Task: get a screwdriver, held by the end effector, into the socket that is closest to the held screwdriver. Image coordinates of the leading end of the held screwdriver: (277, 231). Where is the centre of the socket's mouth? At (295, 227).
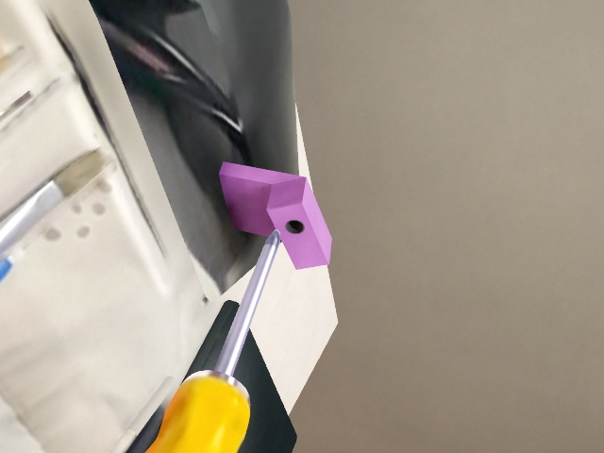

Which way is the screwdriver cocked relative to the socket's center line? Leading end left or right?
Right

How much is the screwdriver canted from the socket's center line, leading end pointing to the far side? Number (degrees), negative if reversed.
9

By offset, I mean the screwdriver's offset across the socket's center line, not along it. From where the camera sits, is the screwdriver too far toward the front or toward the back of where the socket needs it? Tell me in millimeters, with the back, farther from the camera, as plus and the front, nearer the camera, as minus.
+3 mm

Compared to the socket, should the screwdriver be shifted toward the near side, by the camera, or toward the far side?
Toward the near side, 3 mm.
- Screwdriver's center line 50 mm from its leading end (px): (244, 316)
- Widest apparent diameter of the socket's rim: 17 px
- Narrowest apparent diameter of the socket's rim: 13 px
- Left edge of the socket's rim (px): (286, 225)
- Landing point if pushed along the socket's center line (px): (277, 228)
